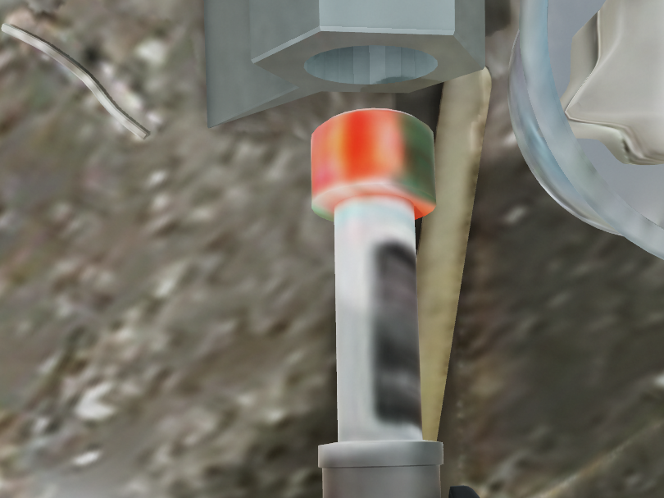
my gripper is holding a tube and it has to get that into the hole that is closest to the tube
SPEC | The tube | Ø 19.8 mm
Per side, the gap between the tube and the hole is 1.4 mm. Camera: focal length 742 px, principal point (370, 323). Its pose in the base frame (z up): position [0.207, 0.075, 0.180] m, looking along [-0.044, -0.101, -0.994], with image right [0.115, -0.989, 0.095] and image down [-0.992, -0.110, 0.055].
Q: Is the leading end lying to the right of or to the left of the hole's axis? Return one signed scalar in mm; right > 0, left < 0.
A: 0
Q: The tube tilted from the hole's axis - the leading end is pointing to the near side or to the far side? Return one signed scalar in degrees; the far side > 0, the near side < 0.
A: 14
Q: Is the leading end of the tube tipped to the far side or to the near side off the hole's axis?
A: far side
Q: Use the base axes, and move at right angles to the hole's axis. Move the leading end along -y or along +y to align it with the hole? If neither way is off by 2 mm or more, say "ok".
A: ok
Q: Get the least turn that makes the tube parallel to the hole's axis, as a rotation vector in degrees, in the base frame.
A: [2, -13, 1]
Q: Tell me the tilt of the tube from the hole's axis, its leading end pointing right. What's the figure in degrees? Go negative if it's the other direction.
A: -1
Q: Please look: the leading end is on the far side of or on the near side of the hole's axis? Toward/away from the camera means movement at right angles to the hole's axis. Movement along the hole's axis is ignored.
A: near side
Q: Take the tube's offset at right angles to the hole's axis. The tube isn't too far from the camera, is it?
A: No, it isn't.
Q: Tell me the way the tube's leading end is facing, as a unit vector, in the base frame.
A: [0.97, 0.12, -0.23]
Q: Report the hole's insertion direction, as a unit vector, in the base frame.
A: [0.99, 0.13, 0.00]
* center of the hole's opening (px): (370, 66)
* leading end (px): (372, 132)
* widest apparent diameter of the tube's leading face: 123 px
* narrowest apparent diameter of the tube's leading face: 53 px
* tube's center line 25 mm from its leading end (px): (376, 281)
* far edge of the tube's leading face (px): (372, 156)
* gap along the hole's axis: 12 mm
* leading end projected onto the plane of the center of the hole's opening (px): (370, 55)
